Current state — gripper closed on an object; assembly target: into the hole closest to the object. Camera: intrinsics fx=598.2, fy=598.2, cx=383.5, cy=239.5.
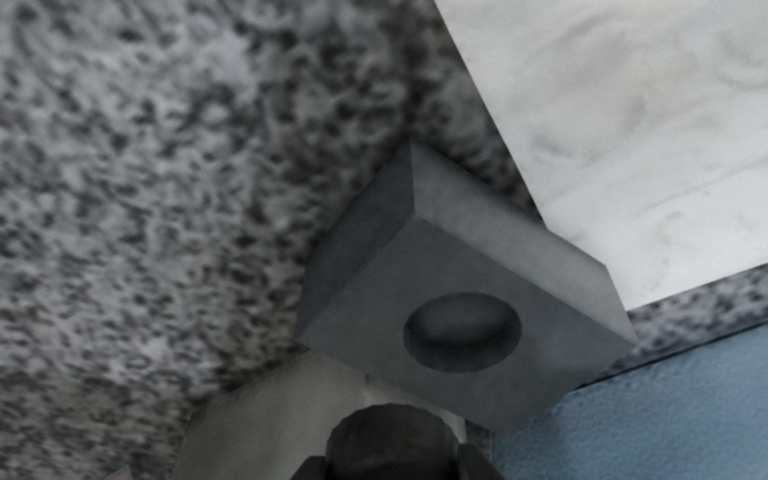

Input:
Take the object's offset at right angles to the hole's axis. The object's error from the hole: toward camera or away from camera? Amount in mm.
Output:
Toward camera, 1.7 mm.
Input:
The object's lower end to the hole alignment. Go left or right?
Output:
right
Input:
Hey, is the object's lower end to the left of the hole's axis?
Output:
yes
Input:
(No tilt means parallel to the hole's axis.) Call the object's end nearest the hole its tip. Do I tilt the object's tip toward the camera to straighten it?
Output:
Yes.
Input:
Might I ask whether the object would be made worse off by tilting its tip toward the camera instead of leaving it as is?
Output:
No
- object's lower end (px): (392, 450)
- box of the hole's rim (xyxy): [402, 291, 522, 373]
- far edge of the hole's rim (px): (462, 373)
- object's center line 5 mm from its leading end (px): (392, 471)
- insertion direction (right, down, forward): [0.00, -0.62, 0.78]
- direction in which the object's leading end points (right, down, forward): [0.01, -0.48, 0.88]
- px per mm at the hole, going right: 4.4
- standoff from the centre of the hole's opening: 29.7 mm
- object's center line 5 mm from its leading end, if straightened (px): (392, 474)
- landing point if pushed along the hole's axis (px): (391, 334)
